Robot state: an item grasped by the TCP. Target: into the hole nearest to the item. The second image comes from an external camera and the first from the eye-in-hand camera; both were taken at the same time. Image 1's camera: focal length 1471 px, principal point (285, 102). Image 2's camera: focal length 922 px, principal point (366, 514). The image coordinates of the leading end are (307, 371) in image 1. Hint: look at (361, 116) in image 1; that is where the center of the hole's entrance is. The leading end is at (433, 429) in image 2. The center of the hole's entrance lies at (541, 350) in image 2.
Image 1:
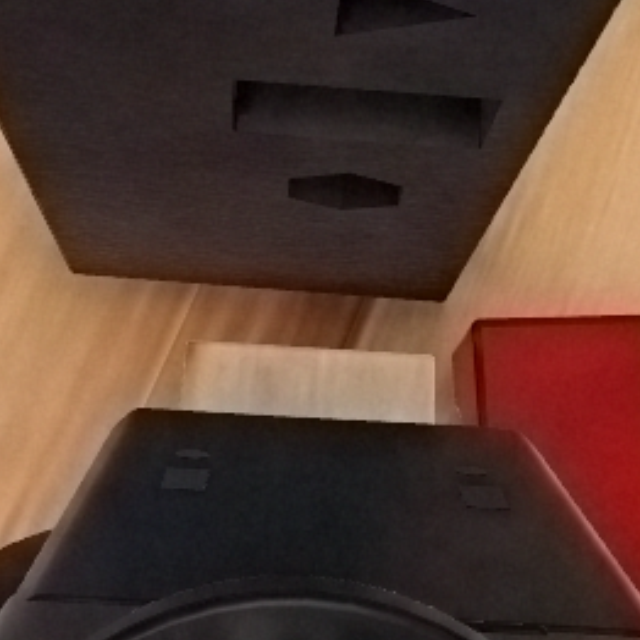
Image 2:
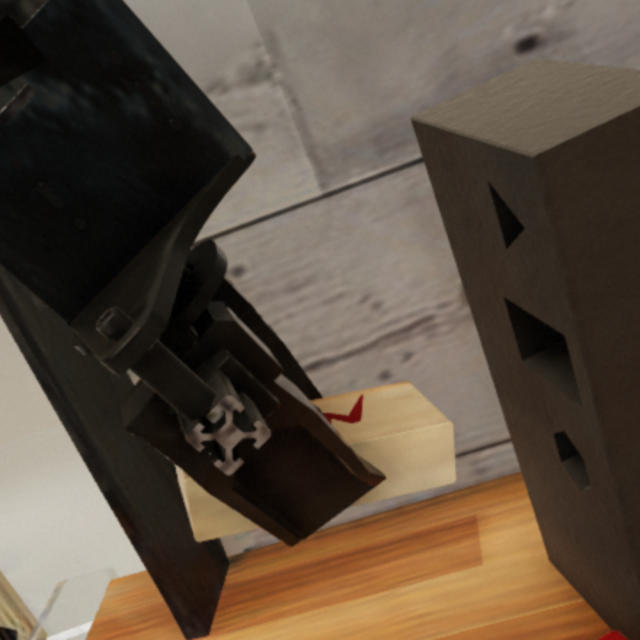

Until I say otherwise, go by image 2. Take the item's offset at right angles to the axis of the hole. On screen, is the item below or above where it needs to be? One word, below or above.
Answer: below
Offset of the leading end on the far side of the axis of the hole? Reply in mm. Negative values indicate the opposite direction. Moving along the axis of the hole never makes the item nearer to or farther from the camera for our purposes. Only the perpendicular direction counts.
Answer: 7.8
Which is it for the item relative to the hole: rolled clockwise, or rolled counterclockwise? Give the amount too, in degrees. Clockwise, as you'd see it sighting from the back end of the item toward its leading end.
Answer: 1° counterclockwise
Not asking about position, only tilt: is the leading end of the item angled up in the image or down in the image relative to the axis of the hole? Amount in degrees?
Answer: 14° down
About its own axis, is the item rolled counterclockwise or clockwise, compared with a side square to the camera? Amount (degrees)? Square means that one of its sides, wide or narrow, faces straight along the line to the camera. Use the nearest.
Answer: 26° clockwise
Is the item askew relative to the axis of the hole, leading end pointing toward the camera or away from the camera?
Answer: away
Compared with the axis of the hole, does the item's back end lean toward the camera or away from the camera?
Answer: toward
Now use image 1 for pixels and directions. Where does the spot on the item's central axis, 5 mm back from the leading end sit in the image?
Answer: (305, 411)
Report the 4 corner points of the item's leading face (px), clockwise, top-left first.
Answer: (187, 333), (434, 350), (420, 407), (190, 392)
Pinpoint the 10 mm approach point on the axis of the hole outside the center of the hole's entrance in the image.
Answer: (356, 196)
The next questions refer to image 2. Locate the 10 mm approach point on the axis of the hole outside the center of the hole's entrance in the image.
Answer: (503, 368)
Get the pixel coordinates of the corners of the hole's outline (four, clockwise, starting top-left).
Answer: (503, 296), (564, 335), (583, 407), (522, 362)
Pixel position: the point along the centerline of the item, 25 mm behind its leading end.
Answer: (331, 449)
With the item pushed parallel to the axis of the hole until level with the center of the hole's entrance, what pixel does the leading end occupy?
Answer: (542, 375)
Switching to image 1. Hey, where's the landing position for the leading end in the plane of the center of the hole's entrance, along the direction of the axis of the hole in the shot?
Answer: (323, 136)
